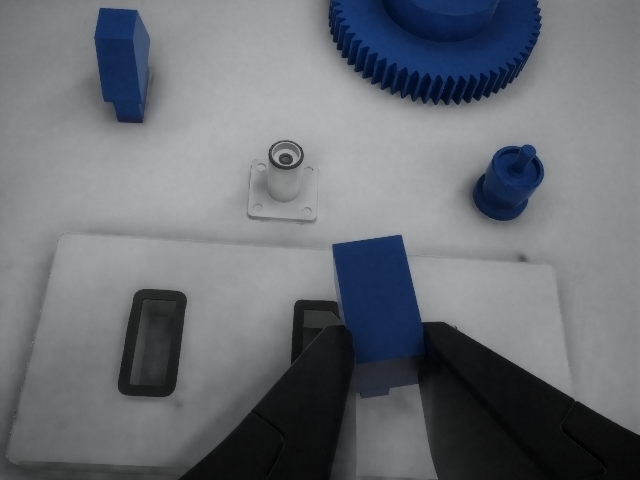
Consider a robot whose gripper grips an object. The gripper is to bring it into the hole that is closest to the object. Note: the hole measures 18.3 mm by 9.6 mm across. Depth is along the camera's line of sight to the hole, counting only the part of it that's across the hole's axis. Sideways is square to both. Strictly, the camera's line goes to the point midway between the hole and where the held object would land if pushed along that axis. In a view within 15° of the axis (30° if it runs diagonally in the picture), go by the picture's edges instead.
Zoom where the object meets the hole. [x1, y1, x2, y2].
[260, 260, 480, 480]
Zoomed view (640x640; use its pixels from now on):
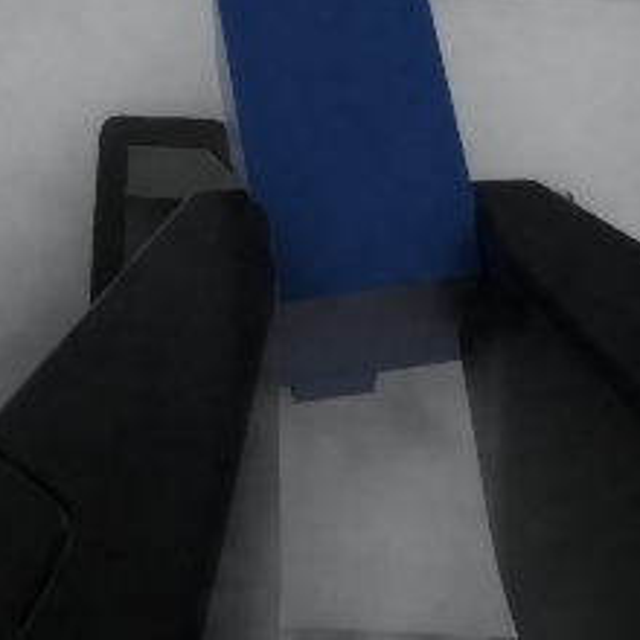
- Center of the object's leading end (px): (329, 265)
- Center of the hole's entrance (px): (188, 261)
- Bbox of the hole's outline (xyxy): [121, 143, 253, 383]
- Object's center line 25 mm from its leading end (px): (343, 122)
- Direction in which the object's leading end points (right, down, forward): [0.04, 0.47, 0.88]
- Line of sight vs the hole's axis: 19 degrees
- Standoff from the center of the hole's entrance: 1.33 cm
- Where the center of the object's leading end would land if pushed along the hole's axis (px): (301, 323)
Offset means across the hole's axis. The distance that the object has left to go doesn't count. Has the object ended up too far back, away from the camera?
No
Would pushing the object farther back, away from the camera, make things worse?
No
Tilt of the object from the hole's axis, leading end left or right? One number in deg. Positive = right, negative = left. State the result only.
7
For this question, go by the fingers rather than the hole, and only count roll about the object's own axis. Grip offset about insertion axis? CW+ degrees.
-6°
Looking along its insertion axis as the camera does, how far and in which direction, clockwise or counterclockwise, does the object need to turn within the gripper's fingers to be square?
It needs to turn 6° clockwise in the fingers.
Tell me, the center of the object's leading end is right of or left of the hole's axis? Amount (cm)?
Right, 0.94 cm
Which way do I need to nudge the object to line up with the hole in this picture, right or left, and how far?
Left, 9.4 mm
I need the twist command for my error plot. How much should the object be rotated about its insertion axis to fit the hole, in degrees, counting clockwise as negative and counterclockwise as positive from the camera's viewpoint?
-8°
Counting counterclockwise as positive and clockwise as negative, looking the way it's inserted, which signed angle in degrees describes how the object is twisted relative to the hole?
8°
